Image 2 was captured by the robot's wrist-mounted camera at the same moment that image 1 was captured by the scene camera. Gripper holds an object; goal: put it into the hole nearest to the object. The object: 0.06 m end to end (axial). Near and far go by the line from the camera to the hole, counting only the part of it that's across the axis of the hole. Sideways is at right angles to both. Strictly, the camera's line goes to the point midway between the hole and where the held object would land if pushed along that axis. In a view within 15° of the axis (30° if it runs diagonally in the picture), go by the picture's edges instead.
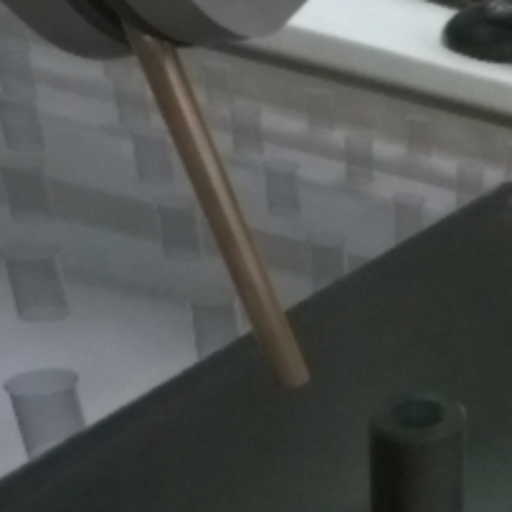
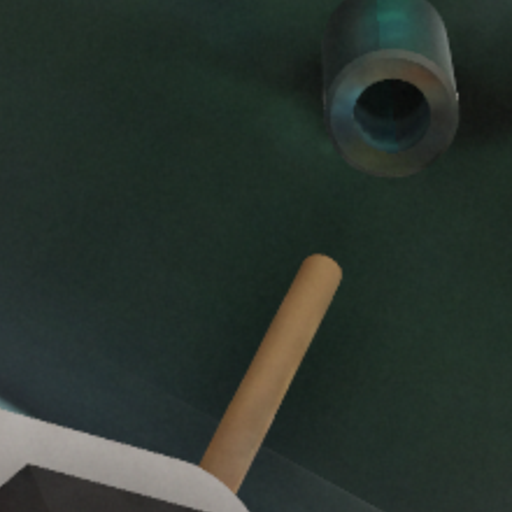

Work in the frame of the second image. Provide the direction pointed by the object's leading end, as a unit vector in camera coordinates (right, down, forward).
[0.27, -0.54, 0.79]

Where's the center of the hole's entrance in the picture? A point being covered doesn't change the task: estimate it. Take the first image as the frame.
(418,413)

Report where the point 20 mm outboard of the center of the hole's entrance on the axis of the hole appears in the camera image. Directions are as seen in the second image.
(403,237)

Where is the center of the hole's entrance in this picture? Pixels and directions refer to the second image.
(391,115)

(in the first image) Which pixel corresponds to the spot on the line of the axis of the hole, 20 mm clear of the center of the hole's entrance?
(417,208)

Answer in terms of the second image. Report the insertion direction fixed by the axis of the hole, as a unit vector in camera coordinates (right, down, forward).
[-0.03, -0.34, 0.94]

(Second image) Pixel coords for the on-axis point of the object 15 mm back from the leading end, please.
(244,424)

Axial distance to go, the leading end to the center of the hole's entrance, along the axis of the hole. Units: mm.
1.6 mm

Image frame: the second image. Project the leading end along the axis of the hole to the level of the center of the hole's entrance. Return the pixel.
(322,259)

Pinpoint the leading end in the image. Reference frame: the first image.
(294,384)

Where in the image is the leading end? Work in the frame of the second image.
(322,269)

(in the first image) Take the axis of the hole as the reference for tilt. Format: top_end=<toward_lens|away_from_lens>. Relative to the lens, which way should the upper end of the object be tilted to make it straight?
top_end=toward_lens

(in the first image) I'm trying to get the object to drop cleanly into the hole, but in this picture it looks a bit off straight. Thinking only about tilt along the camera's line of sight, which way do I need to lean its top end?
Toward the camera

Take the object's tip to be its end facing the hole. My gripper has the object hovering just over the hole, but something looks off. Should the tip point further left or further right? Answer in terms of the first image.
Further left.

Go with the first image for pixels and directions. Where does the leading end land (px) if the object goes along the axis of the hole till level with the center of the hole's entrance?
(296,399)

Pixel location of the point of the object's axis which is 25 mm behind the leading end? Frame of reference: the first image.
(170,85)

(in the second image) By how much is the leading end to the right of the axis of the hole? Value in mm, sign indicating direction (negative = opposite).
-4.6
